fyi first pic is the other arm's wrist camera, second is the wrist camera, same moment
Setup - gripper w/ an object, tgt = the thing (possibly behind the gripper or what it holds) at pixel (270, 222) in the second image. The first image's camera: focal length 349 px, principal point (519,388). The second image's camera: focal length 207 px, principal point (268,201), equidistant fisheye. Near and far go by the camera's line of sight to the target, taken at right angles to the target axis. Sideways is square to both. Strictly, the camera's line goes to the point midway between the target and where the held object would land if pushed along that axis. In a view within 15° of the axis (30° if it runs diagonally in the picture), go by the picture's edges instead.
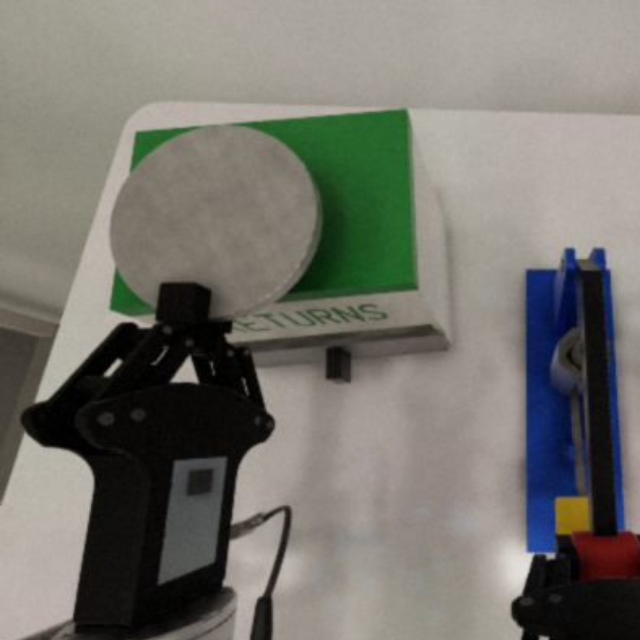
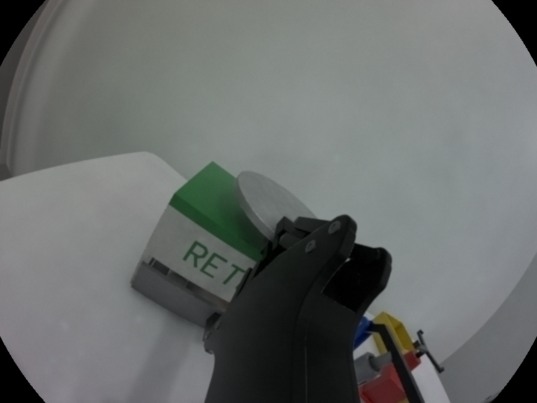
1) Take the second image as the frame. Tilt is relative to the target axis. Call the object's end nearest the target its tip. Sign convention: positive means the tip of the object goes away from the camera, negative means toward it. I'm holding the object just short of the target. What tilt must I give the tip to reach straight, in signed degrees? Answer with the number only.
-4

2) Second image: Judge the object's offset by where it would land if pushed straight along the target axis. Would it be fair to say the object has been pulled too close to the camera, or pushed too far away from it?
pulled
